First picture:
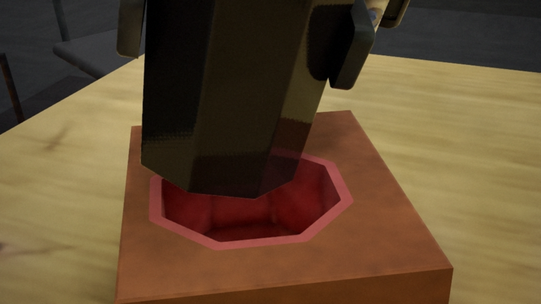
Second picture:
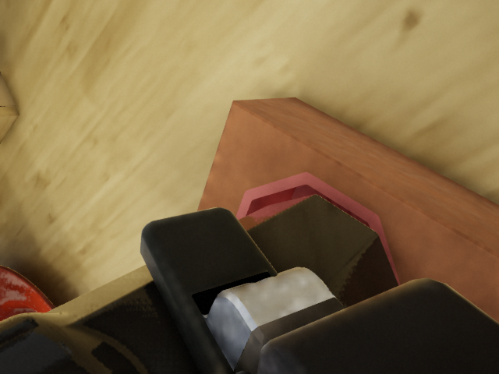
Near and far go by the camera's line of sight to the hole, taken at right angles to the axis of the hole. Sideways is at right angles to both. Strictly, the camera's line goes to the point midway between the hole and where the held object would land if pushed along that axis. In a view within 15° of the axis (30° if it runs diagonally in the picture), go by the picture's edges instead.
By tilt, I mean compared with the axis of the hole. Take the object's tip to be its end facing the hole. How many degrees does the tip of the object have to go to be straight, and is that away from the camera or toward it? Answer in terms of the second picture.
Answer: 11.4°, away from the camera
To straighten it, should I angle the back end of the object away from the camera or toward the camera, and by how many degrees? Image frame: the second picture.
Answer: Toward the camera, 11.4 degrees
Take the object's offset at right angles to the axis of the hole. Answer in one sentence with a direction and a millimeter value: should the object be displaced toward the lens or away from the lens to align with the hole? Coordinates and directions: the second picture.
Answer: It should be displaced 12.3 mm away from the lens.
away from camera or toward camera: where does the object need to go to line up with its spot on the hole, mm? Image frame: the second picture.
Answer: away from camera, 12.3 mm
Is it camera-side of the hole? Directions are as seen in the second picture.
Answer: Yes.
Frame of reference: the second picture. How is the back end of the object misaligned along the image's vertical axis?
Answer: Tilted down
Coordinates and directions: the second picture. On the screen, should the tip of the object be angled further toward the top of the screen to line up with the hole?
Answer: No
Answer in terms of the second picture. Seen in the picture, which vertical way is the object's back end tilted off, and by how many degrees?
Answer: Down, 4.6°
